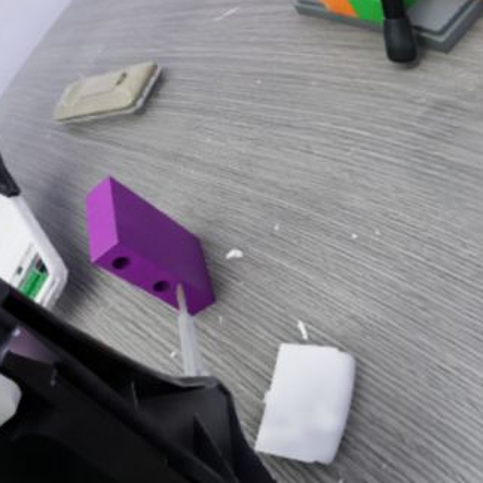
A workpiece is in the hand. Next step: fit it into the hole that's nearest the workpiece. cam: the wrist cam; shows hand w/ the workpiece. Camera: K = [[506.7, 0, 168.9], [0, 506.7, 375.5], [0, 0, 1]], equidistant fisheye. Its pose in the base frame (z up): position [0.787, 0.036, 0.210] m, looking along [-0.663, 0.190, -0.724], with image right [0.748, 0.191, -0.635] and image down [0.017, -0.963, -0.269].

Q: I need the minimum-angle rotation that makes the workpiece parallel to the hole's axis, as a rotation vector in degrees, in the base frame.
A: [10, 5, -6]
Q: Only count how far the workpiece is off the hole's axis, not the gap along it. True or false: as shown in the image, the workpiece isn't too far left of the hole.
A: True
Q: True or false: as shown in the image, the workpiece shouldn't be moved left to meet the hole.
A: False
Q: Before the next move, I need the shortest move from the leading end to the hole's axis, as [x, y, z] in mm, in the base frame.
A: [-5.8, -2.8, 4.7]
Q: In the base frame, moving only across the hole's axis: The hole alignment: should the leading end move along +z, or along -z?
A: +z
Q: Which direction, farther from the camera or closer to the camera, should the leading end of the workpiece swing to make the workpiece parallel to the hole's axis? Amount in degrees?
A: 12 deg closer
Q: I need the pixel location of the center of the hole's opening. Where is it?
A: (161, 286)
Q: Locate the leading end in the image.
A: (178, 285)
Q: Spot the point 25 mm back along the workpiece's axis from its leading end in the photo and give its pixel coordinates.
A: (185, 320)
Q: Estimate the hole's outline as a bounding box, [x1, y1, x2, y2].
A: [153, 280, 170, 291]
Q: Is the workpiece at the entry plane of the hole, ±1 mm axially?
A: Yes
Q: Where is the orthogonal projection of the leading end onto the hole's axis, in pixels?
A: (162, 287)
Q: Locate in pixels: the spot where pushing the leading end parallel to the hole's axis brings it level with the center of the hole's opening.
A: (178, 283)
